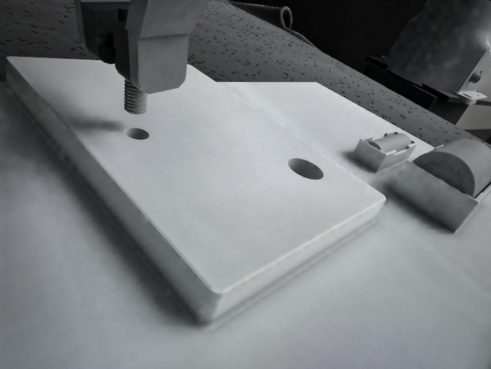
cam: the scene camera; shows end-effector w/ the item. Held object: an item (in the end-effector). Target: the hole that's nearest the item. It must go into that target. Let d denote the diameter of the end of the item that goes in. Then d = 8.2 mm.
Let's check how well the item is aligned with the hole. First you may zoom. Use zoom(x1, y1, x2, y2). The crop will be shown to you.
zoom(80, 60, 180, 160)
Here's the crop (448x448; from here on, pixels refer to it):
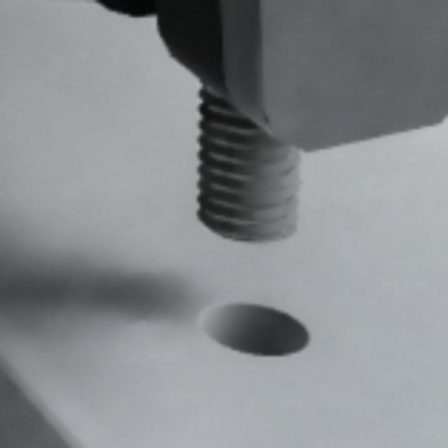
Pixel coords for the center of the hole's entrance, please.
x=254, y=327
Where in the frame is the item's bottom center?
x=247, y=223
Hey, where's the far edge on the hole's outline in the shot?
x=258, y=304
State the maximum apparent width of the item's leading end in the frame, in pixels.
101
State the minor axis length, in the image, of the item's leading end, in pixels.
40
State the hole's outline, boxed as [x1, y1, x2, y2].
[200, 302, 307, 354]
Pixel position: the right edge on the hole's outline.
x=308, y=337
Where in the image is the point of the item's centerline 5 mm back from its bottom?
x=249, y=167
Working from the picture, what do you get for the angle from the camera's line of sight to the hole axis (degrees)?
62.1
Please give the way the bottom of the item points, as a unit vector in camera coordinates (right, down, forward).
[-0.20, 0.81, 0.55]
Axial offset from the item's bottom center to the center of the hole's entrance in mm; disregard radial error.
8.5 mm
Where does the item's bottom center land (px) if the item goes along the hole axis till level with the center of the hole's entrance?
x=234, y=311
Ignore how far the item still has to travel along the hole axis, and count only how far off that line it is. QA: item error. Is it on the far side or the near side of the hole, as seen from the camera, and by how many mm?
Far side, 2.2 mm
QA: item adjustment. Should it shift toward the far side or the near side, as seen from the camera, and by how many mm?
Near side, 2.2 mm
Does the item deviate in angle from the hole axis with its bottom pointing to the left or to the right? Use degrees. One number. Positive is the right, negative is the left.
6.2
